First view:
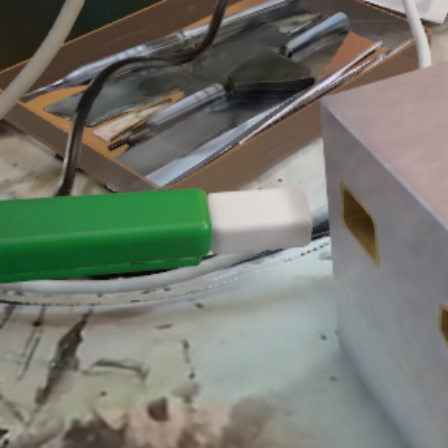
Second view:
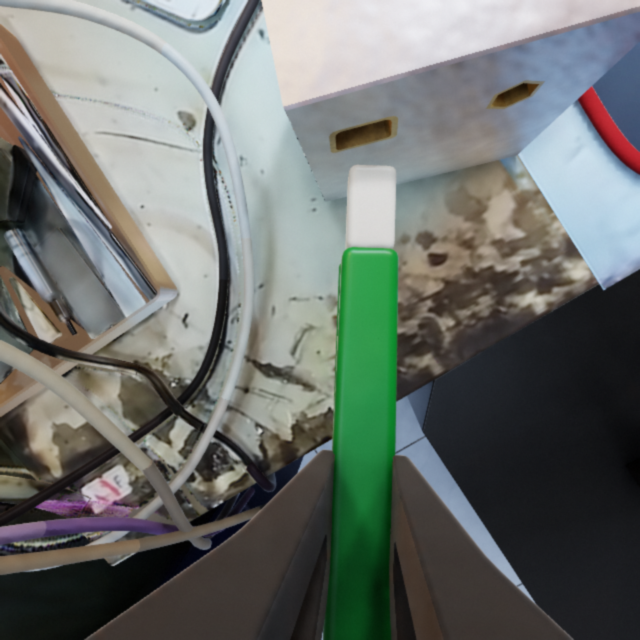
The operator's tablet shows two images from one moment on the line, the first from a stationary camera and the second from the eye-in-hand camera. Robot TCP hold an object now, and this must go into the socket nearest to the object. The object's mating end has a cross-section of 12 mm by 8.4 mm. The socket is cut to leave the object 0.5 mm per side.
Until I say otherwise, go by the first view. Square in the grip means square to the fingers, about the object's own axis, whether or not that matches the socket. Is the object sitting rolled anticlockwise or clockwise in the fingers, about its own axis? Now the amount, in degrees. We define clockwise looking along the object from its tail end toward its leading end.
clockwise, 7.3 degrees

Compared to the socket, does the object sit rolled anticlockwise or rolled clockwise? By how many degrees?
clockwise, 7.3 degrees

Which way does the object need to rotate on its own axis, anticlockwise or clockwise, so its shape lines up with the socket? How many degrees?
anticlockwise, 7.3 degrees

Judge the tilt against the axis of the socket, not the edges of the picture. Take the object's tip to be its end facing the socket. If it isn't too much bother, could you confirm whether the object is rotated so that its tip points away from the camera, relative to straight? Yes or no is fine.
No

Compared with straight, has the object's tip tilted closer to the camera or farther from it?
Closer to the camera.

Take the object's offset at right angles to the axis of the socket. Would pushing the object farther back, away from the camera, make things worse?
No

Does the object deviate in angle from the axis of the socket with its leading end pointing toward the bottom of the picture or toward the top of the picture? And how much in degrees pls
down, 14.3 degrees

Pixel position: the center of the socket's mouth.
(359, 222)

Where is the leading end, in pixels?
(308, 216)

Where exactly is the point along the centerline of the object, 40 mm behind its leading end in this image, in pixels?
(67, 235)

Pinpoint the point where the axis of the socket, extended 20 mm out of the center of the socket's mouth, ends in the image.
(257, 258)

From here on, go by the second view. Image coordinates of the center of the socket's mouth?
(363, 135)

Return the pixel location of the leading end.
(371, 171)

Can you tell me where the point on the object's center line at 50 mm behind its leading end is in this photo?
(364, 412)

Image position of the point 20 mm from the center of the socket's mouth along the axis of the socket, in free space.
(380, 224)

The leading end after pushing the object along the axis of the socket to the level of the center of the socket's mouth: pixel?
(362, 124)

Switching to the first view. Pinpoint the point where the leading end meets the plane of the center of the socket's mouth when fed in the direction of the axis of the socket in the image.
(357, 199)
